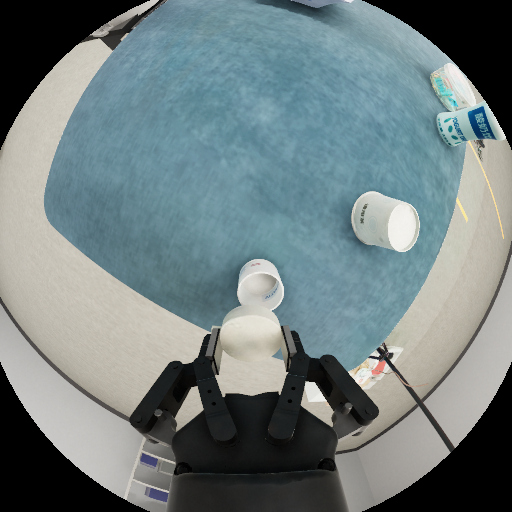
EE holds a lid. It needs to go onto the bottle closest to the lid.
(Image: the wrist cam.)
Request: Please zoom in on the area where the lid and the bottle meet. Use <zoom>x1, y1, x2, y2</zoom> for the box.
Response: <zoom>190, 230, 320, 360</zoom>
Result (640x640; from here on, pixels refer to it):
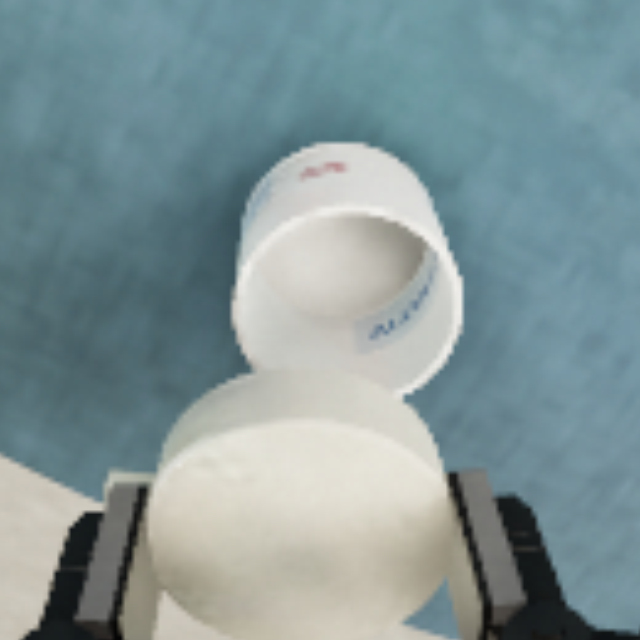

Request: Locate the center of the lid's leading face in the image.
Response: [299, 483]

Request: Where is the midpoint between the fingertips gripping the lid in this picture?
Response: [300, 531]

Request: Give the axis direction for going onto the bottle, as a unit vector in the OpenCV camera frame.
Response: [-0.03, -0.26, 0.96]

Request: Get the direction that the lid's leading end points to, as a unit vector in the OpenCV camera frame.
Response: [-0.03, -0.28, 0.96]

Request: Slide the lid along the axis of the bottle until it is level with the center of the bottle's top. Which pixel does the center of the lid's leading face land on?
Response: [298, 396]

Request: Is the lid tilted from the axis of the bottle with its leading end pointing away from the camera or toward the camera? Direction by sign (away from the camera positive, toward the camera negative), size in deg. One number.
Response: -1

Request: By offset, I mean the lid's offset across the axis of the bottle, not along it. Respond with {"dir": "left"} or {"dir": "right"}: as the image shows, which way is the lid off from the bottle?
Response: {"dir": "left"}

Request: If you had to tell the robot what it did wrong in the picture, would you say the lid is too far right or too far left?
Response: I'd say it's too far left.

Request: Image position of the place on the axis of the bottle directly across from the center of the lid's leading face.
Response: [358, 392]

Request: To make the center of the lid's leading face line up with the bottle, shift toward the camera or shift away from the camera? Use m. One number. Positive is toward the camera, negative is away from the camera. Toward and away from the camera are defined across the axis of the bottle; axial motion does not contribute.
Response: 0.0199

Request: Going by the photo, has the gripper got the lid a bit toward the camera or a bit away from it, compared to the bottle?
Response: A bit away from the camera, 19.9 mm.

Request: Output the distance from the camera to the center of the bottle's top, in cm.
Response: 19.8 cm

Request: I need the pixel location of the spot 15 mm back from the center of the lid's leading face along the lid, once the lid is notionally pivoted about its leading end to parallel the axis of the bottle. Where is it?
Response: [300, 533]

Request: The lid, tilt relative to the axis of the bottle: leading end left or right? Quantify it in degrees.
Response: 0°

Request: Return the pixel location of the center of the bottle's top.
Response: [349, 312]
